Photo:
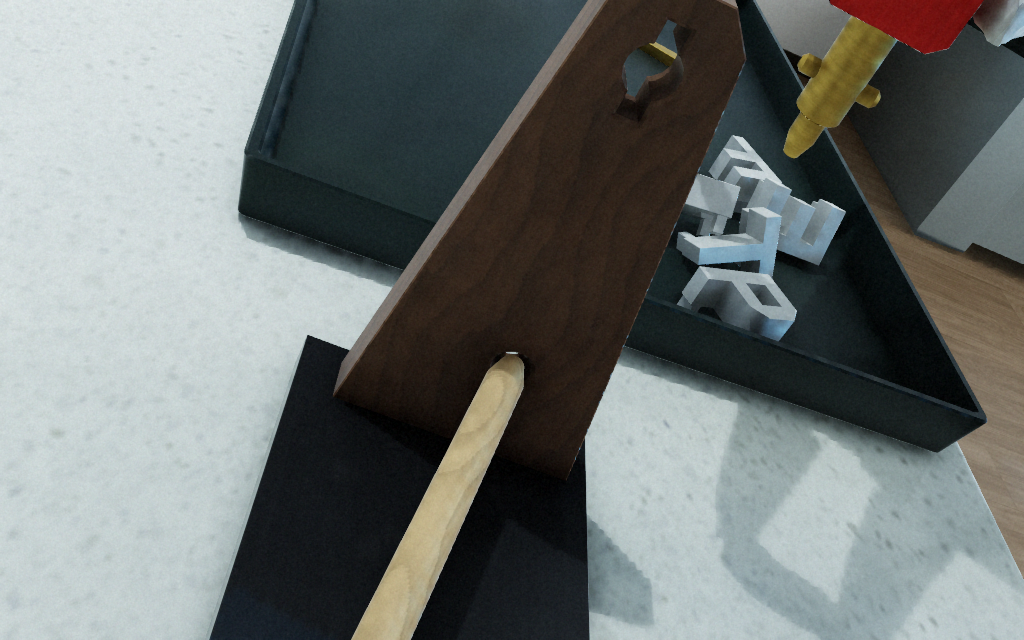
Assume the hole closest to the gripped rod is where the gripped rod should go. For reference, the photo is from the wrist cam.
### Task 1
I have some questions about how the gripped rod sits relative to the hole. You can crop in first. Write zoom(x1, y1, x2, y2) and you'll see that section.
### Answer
zoom(410, 260, 600, 450)
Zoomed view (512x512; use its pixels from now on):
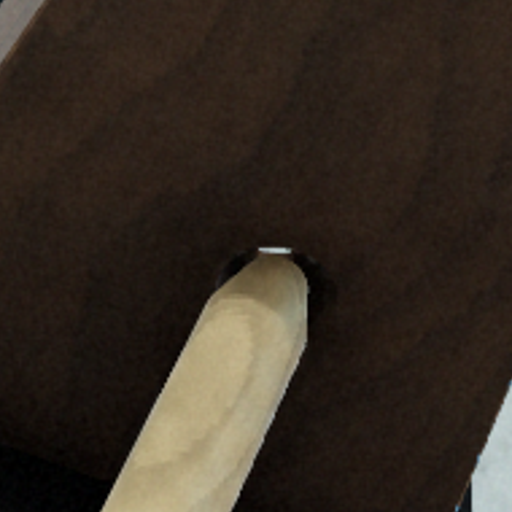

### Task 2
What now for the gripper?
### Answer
Tilt the gripped rod's tail end 13° right and 3° away from the camera, pivoting on its leading end. Shift the gripped rod 3 mm away from the camera. Then push it straight in.

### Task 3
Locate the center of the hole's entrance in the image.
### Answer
(272, 297)

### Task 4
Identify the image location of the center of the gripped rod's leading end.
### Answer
(275, 282)

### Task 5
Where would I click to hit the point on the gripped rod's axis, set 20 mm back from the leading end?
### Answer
(200, 440)

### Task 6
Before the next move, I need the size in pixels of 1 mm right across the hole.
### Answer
12.9

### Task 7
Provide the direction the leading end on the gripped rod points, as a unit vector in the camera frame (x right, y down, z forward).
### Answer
[0.27, -0.52, 0.81]

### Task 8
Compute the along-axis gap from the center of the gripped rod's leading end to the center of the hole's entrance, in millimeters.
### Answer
2 mm

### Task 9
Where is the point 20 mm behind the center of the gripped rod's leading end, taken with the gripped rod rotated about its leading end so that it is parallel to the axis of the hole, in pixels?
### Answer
(264, 461)

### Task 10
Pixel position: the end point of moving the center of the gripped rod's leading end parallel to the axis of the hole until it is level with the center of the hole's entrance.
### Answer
(277, 266)
